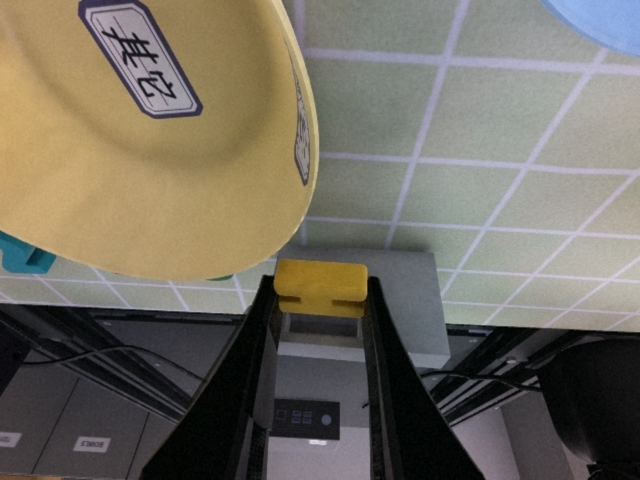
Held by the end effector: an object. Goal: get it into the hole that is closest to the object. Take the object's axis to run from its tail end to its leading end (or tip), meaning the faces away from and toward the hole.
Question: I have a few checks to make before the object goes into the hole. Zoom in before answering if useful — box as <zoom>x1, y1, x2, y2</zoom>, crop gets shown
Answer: <zoom>220, 220, 380, 380</zoom>
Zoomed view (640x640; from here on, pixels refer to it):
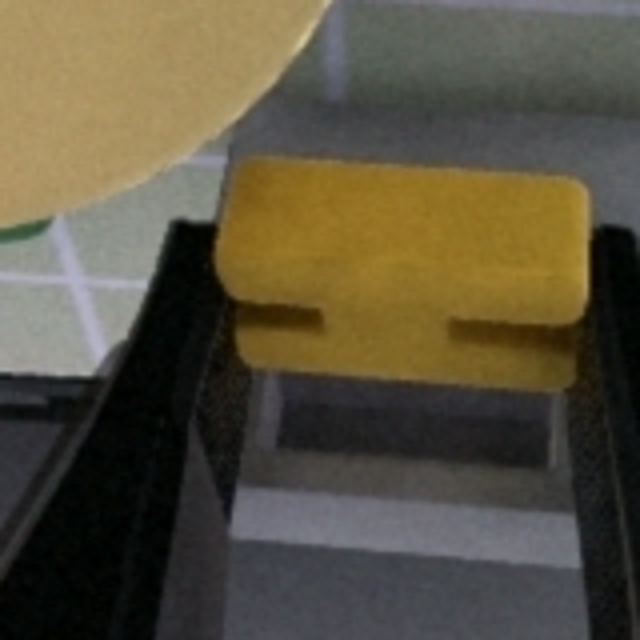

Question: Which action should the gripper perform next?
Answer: Move the object 1 mm to the left and 2 mm further from the camera. Then push it straight in.

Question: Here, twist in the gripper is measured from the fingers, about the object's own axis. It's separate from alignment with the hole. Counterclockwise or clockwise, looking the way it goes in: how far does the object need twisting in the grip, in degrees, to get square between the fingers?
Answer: counterclockwise, 4.5 degrees

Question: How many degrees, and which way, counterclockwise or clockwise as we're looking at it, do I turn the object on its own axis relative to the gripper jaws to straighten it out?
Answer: 4.5 degrees counterclockwise

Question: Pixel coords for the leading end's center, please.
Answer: (409,334)

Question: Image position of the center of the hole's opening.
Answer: (408,410)

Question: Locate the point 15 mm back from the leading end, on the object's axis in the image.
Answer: (404,256)

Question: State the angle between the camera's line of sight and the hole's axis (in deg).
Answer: 24.5°

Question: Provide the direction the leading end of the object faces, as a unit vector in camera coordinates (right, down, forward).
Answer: [0.03, 0.64, 0.76]

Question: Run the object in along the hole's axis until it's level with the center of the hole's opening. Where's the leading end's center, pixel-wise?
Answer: (413,424)

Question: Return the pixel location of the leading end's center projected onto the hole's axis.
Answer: (403,319)
